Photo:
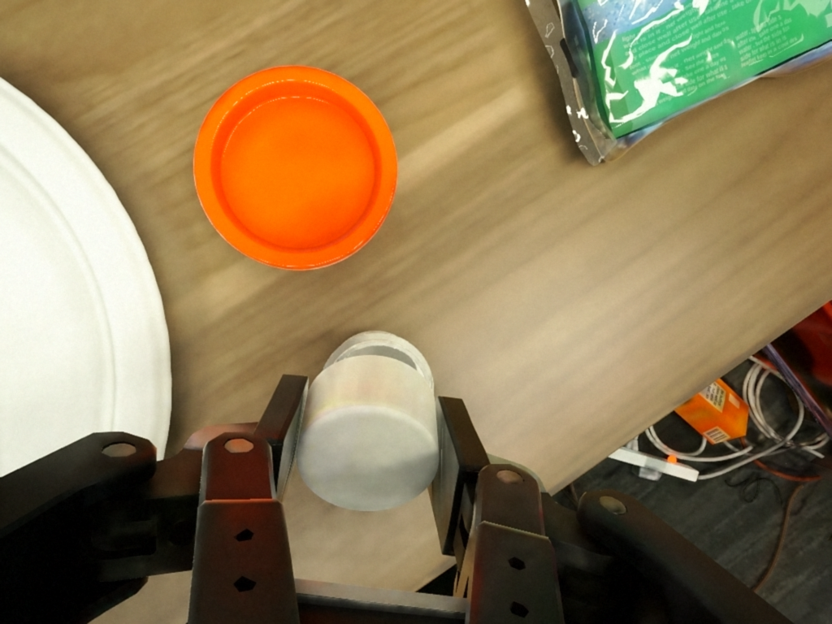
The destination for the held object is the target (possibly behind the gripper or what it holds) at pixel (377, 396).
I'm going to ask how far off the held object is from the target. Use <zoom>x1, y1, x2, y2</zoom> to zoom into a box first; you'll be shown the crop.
<zoom>260, 310, 450, 500</zoom>
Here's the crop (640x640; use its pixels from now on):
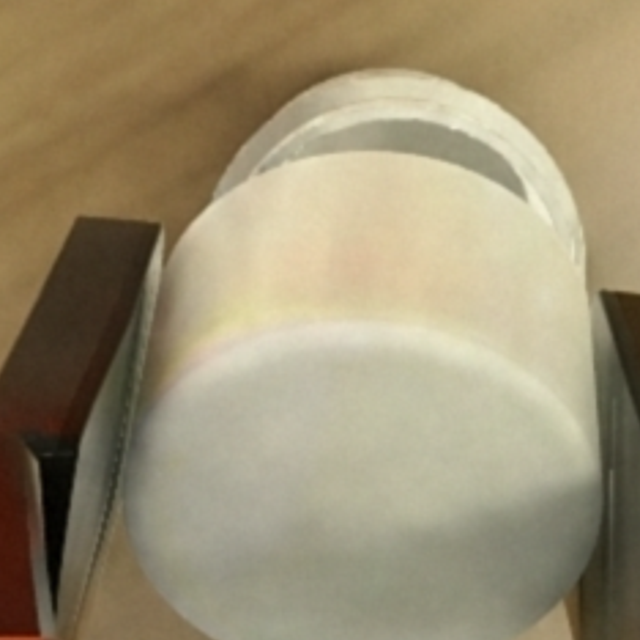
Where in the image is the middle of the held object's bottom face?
(373, 328)
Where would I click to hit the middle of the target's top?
(395, 291)
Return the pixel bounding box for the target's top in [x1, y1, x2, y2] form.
[210, 105, 579, 477]
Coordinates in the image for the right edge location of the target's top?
(581, 289)
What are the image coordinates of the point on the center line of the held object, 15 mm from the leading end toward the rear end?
(364, 471)
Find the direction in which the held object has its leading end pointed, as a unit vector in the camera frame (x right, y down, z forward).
[-0.03, -0.51, 0.86]
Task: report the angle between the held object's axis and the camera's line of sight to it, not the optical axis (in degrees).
40
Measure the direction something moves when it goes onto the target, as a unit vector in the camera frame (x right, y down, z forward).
[-0.08, 0.00, 1.00]
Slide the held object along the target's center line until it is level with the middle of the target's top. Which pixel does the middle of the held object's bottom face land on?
(373, 310)
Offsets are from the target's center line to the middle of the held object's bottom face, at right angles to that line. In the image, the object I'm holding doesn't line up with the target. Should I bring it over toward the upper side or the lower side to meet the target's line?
upper
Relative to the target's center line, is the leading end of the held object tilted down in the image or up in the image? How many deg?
31° up
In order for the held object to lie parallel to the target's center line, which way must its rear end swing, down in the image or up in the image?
Up
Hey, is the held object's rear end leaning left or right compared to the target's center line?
Left
